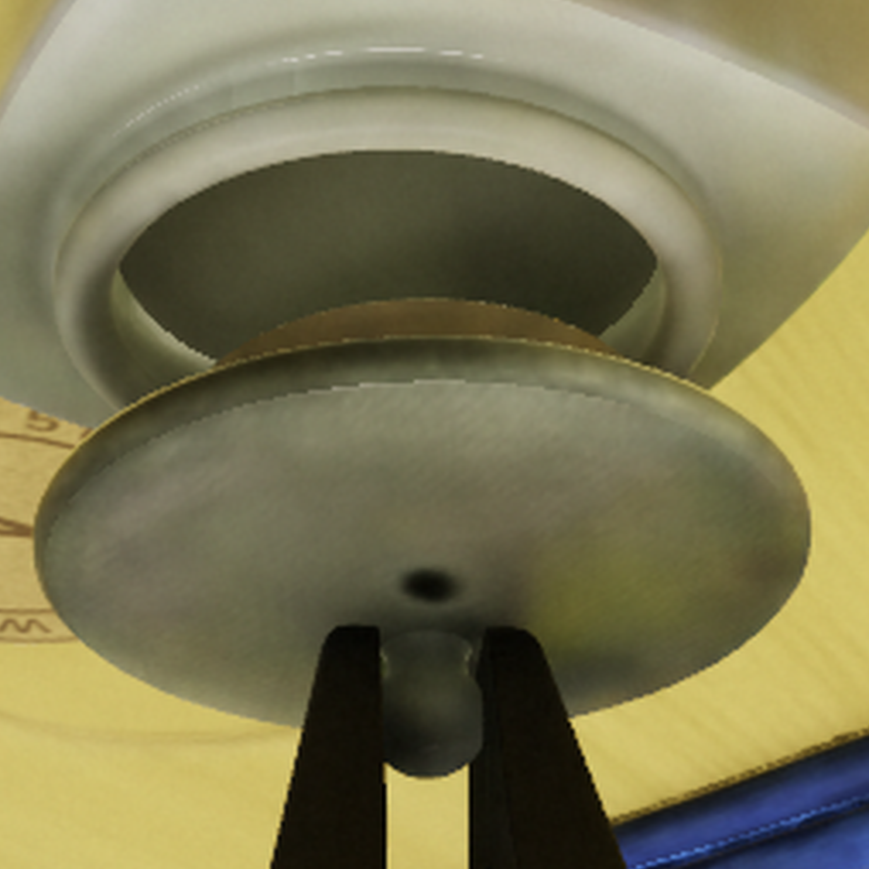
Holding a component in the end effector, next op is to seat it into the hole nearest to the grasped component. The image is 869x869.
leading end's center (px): [420, 438]
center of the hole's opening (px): [392, 337]
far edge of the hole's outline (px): [395, 477]
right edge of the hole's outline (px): [675, 333]
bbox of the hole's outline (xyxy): [106, 156, 674, 476]
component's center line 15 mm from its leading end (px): [425, 616]
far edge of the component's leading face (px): [421, 553]
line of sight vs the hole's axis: 56°
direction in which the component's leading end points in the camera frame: [-0.03, -0.84, 0.54]
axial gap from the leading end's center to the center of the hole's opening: 3.2 mm
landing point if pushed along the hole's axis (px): [420, 402]
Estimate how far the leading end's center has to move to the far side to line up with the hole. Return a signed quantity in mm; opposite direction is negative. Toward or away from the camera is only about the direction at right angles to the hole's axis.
-8.9
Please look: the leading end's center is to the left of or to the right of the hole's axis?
right
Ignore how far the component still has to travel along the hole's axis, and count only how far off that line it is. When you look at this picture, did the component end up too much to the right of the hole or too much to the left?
right
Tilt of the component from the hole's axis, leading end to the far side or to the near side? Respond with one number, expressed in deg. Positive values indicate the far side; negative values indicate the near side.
1
